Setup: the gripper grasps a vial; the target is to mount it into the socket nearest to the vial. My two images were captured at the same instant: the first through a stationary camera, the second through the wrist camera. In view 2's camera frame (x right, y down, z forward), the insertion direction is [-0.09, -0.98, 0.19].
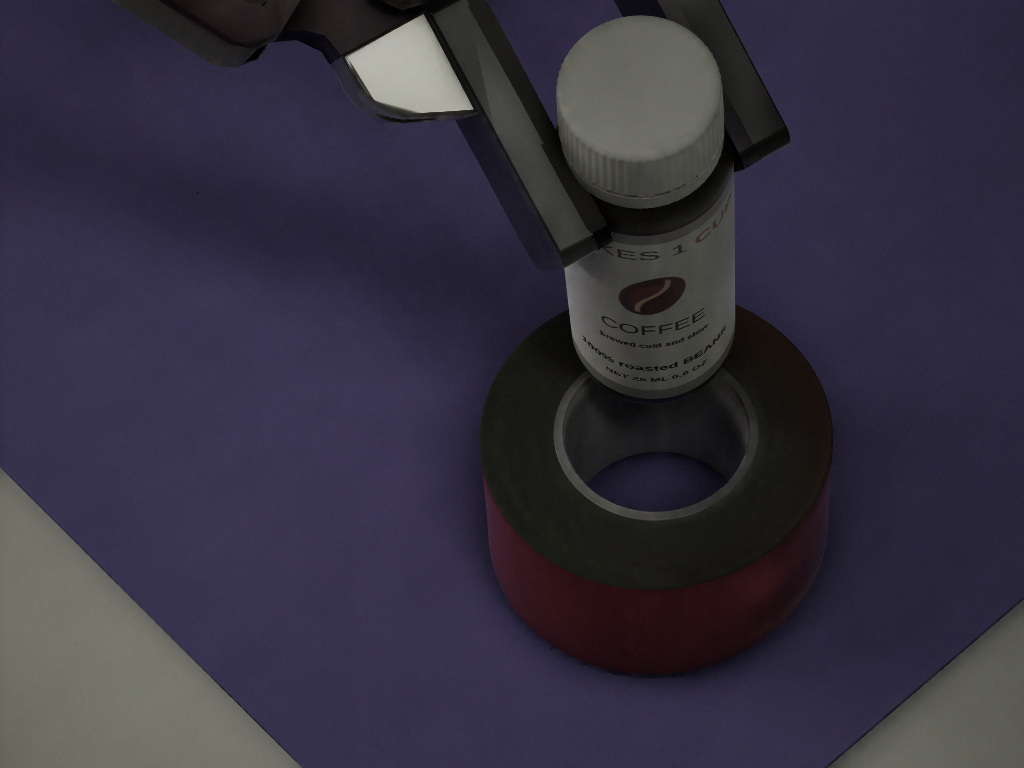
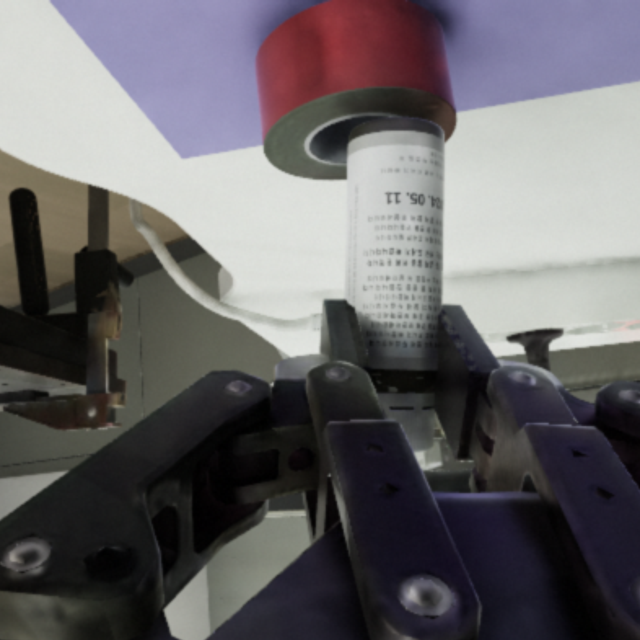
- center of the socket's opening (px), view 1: (656, 431)
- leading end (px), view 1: (653, 333)
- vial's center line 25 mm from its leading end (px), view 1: (649, 262)
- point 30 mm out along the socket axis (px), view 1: (654, 313)
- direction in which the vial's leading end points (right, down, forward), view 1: [0.06, 0.39, 0.92]
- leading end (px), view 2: (396, 131)
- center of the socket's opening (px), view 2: (359, 141)
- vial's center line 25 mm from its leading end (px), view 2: (394, 231)
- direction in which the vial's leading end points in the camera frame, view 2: [0.03, -1.00, 0.04]
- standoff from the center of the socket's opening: 4.2 mm
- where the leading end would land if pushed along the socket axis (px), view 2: (394, 115)
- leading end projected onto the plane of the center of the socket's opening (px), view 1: (654, 349)
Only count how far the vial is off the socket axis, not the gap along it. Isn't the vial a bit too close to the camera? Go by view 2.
Yes
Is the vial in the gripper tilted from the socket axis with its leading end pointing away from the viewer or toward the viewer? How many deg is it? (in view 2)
8° toward
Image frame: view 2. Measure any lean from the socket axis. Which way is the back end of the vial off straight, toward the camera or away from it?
Away from the camera, by 8°.
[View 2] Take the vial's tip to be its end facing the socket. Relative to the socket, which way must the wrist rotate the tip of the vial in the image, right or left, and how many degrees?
Left, 8 degrees
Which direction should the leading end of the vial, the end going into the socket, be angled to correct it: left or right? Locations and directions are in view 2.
left
